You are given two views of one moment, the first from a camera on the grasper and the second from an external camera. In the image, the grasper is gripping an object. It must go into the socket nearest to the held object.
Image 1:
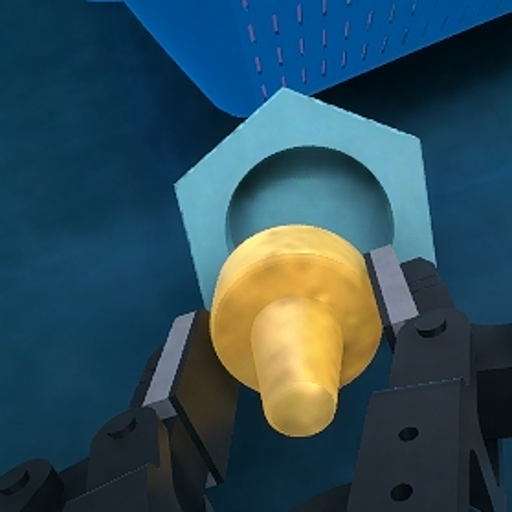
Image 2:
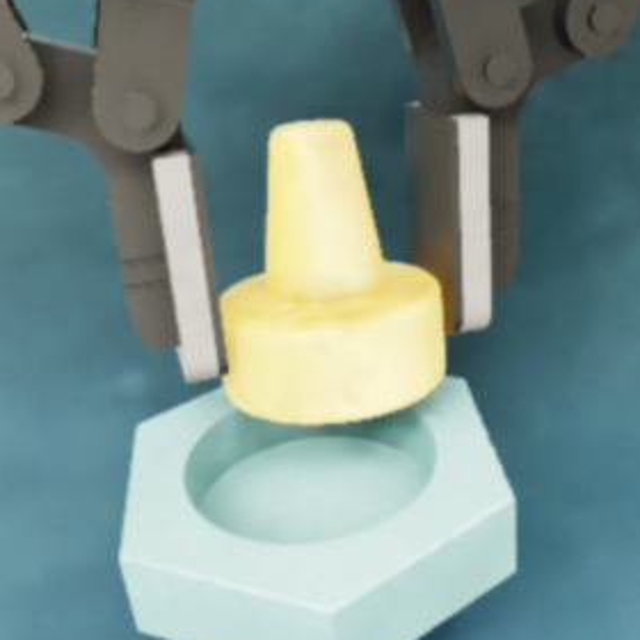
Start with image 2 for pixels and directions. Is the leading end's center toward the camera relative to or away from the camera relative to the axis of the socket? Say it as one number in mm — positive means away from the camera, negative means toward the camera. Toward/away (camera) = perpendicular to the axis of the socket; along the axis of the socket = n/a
+14.0

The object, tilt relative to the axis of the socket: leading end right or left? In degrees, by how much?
1° left

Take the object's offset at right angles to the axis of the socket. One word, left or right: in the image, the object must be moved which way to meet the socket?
left

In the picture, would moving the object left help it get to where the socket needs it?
Yes

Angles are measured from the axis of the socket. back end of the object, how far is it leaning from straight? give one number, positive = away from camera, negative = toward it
+10°

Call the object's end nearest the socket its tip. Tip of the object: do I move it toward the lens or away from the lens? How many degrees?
Away from the lens, 10°
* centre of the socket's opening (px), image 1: x=310, y=232
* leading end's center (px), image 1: x=295, y=295
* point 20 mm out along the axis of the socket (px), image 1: x=312, y=252
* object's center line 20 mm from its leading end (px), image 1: x=297, y=339
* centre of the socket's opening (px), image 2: x=310, y=456
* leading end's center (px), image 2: x=335, y=380
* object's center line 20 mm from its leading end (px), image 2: x=324, y=272
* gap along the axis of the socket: 5.3 mm
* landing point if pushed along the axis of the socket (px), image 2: x=338, y=405
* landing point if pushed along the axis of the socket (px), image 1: x=295, y=288

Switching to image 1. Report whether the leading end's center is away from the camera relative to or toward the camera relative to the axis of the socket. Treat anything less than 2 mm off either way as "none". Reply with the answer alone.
away

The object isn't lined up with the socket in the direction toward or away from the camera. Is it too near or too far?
Too far
